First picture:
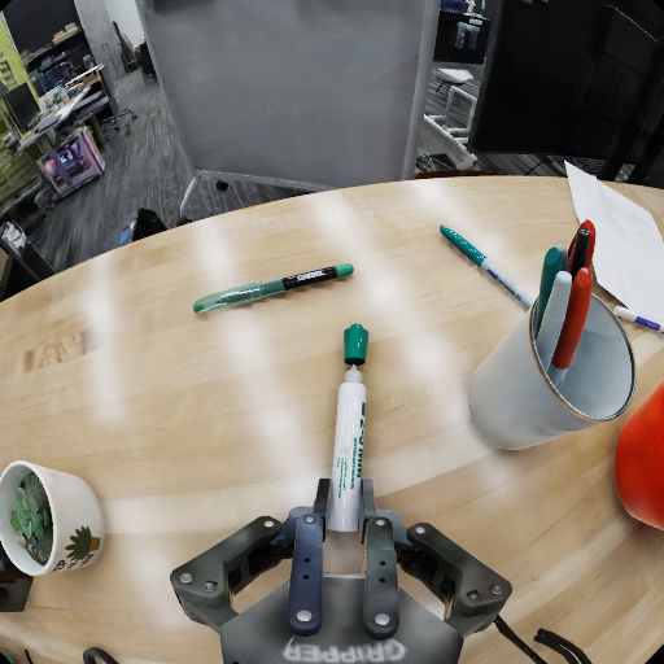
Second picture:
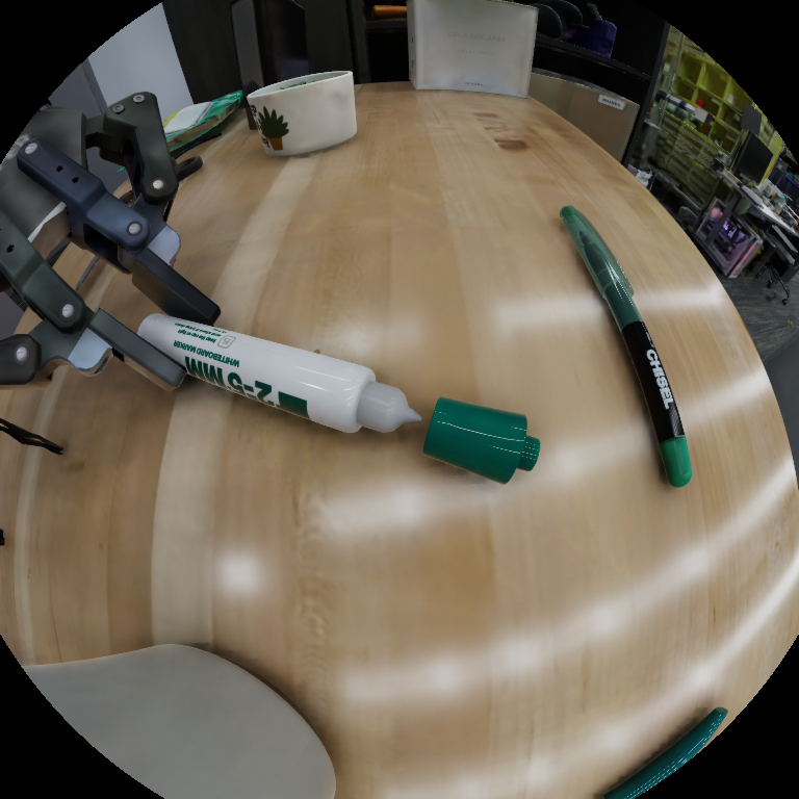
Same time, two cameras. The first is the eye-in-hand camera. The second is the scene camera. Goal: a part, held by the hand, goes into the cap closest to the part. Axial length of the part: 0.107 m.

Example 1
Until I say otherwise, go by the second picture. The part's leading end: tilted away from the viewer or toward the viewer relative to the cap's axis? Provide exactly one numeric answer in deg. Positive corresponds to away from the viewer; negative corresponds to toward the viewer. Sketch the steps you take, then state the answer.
Leading end at (421, 419)
50 mm back along its center line: (256, 368)
If it were straight, that would be at (257, 369)
The difference has a component of 0.5 px toward the viewer
At about 1.94 px/mm, that's 0.5 / 1.94 = 0.3 mm
Its rear end leans asin(0.3 / 50) = 0° that way
So: 0
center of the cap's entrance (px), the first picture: (354, 361)
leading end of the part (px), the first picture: (354, 364)
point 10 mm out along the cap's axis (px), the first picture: (353, 375)
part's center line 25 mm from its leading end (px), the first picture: (352, 400)
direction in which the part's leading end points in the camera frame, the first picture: [0.08, -0.88, 0.47]
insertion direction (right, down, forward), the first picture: [0.08, -0.88, 0.46]
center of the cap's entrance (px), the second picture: (431, 425)
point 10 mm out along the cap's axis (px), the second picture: (393, 413)
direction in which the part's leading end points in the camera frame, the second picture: [0.95, 0.28, -0.17]
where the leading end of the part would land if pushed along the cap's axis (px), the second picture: (431, 422)
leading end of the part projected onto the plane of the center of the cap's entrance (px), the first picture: (354, 361)
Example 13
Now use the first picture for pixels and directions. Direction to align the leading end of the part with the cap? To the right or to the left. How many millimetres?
right, 0.3 mm
